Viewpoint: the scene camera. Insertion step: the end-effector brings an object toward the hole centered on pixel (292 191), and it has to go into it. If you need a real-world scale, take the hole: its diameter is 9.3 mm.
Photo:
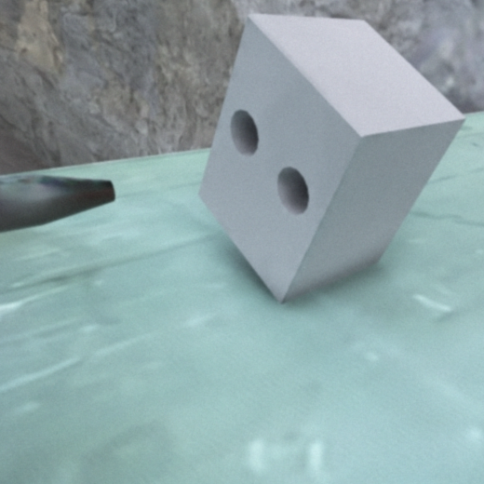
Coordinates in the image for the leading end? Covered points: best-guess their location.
(111, 190)

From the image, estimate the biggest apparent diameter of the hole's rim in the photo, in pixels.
50 px

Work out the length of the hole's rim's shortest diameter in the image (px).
29 px

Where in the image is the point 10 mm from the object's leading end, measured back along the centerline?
(17, 201)

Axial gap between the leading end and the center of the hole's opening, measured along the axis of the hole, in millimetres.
32.2 mm

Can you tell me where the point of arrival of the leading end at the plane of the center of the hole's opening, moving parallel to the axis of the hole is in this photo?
(305, 154)

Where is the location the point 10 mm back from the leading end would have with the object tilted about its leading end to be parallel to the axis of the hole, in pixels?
(21, 207)

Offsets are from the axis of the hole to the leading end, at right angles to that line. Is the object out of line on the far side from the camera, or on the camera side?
On the camera side, 6.2 mm.

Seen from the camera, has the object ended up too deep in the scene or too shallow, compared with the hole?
Too shallow

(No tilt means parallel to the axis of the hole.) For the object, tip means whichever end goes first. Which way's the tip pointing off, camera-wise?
Toward the camera.

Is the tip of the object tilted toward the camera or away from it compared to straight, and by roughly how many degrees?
Toward the camera, 5°

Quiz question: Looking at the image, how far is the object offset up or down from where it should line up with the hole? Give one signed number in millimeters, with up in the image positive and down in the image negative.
+5.9 mm

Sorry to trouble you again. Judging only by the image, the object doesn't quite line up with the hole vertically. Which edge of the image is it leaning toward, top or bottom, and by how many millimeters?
Top, 5.9 mm

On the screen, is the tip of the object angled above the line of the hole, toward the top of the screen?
No

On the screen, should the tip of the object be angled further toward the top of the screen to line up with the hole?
Yes
